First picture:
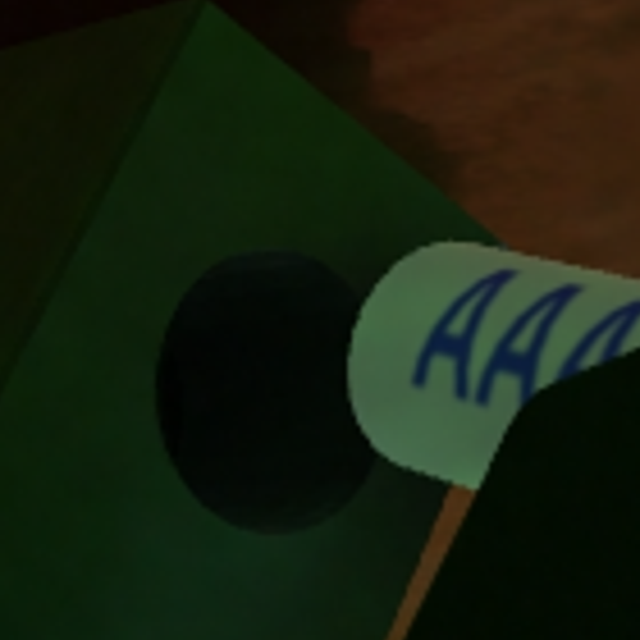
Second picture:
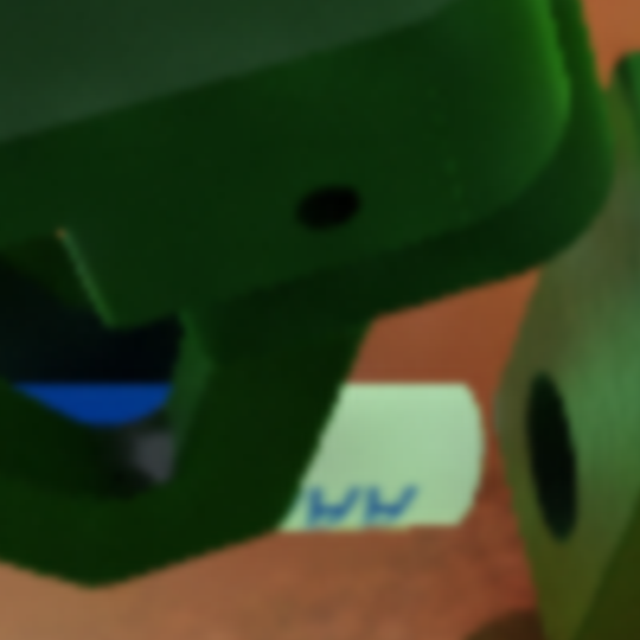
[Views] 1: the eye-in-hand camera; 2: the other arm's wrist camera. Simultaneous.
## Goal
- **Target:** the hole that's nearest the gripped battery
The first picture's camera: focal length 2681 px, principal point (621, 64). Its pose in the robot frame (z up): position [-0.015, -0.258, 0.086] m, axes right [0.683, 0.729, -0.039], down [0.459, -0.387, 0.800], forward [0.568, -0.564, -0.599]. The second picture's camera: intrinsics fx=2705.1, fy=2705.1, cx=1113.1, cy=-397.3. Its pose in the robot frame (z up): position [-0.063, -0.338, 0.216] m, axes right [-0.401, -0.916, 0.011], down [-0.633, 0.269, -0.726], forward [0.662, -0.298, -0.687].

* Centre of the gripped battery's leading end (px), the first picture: (437, 354)
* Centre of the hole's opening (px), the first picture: (276, 390)
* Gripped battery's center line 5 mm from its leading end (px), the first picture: (506, 373)
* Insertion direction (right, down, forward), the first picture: [-0.69, 0.14, 0.71]
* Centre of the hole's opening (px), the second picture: (551, 456)
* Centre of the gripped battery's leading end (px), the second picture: (460, 453)
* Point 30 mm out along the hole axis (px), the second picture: (139, 542)
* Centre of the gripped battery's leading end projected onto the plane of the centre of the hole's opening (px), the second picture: (533, 438)
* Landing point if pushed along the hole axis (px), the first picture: (357, 362)

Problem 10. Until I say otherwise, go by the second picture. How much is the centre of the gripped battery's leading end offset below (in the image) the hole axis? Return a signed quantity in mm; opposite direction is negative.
-1.6

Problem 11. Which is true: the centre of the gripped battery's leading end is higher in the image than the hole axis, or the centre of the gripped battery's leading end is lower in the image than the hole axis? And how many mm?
1.6 mm higher

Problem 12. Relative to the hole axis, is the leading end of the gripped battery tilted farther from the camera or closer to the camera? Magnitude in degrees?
10° farther

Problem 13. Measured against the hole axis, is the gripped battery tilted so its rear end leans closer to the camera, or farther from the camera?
Closer

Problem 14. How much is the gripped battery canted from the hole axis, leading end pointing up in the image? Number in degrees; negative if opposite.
-10

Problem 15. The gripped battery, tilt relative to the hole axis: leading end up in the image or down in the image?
Down

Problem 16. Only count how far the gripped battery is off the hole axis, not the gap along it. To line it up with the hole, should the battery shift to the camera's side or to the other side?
the camera's side

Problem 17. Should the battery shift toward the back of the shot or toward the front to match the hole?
Toward the front
